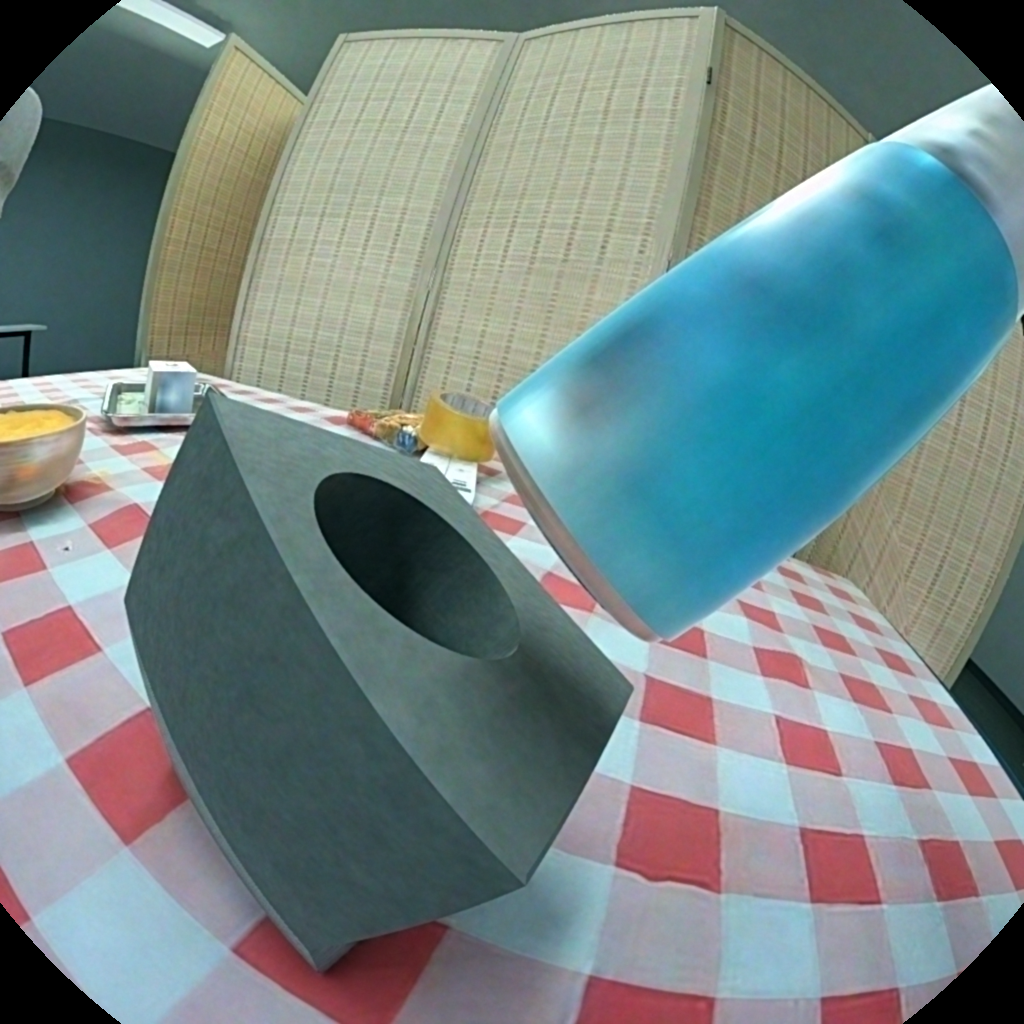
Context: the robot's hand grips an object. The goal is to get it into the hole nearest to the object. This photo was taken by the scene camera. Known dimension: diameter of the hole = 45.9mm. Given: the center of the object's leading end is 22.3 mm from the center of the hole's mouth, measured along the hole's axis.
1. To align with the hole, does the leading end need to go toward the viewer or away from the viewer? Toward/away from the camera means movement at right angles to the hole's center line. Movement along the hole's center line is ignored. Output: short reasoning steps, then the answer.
Leading end at (571, 529), hole at (425, 556)
Gap along the axis ≈ 22.3 mm
Pushed straight in, it lands at (479, 622)
Its miss has a component of 11.1 px toward the viewer
Scale that way ≈ 2.36 px/mm
Offset = 11.1 / 2.36 = 4.7 mm
=> away
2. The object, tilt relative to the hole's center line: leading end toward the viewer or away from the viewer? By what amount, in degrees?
away, 3°
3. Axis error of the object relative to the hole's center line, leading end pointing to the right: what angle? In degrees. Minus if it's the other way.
-10
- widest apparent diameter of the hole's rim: 257 px
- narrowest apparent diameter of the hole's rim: 107 px
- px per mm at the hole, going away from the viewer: 2.3
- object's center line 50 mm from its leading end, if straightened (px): (771, 309)
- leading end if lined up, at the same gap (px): (507, 464)
